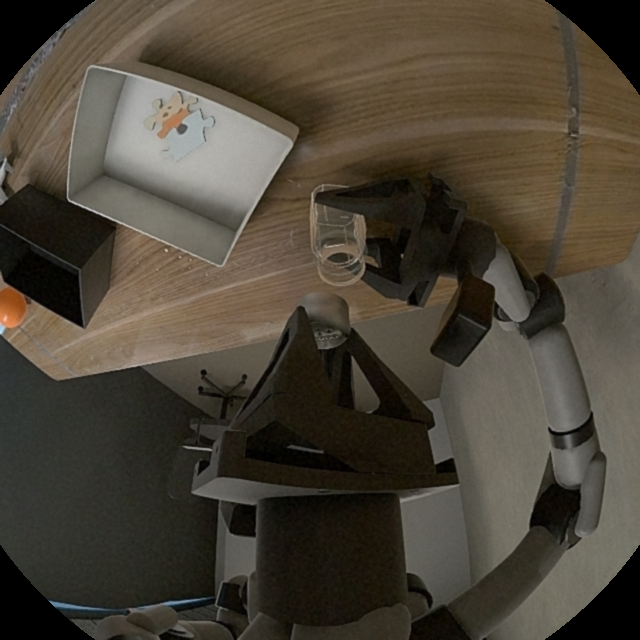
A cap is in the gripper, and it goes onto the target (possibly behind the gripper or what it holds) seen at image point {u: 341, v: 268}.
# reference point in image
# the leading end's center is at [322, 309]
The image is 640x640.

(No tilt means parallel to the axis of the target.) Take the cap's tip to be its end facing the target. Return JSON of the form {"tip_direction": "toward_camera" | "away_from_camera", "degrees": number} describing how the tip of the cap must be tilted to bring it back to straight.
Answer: {"tip_direction": "away_from_camera", "degrees": 3}
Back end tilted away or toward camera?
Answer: away
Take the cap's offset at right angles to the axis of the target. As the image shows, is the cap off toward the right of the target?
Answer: No
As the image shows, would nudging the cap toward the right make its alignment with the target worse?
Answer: No
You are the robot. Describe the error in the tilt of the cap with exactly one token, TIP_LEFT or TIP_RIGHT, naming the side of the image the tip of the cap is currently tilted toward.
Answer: TIP_RIGHT
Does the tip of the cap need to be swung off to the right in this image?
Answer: No.
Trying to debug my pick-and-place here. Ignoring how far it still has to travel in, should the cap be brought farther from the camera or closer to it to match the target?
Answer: Closer
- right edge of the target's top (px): [365, 267]
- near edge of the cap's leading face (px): [320, 291]
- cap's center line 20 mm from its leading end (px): [321, 336]
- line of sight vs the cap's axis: 50°
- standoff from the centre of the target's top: 18.0 mm
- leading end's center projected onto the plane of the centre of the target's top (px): [322, 290]
